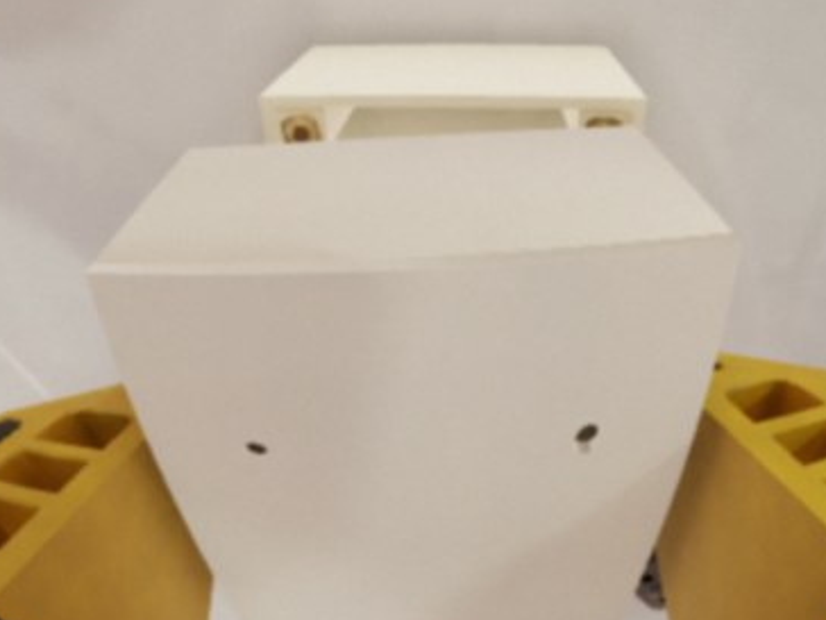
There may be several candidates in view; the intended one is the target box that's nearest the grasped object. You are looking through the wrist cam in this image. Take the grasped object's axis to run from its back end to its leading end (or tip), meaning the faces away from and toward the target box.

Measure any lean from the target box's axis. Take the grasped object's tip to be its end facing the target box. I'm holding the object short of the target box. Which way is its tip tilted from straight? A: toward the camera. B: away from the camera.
B

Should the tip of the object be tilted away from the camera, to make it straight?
No

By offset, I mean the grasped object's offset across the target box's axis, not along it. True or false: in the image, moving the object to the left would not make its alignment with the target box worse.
False

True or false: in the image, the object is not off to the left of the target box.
False

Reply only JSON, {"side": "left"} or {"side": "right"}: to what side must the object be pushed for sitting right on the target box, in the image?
{"side": "right"}

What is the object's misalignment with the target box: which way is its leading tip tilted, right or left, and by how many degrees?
Left, 6 degrees

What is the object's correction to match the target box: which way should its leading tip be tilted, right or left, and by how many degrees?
Right, 6 degrees

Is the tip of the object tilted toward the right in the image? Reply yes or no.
no
